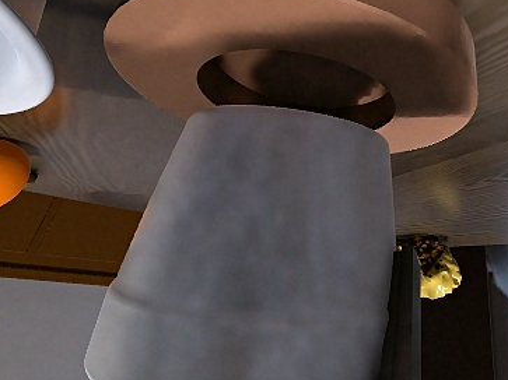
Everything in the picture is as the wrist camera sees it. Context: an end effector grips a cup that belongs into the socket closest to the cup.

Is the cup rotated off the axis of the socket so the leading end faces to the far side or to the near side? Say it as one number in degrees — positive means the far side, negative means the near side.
-8
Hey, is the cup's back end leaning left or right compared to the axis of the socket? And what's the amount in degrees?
Right, 1°
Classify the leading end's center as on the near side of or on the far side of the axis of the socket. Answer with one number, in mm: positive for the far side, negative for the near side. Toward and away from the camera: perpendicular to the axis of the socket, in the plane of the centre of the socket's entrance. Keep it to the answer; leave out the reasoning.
-4.4
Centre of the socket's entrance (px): (298, 102)
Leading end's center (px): (293, 130)
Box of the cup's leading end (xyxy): [193, 102, 388, 149]
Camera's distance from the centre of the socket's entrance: 15.2 cm
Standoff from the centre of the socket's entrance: 13.3 mm
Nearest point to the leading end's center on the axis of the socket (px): (291, 134)
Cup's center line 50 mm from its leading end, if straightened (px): (260, 291)
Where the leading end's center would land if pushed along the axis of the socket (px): (300, 98)
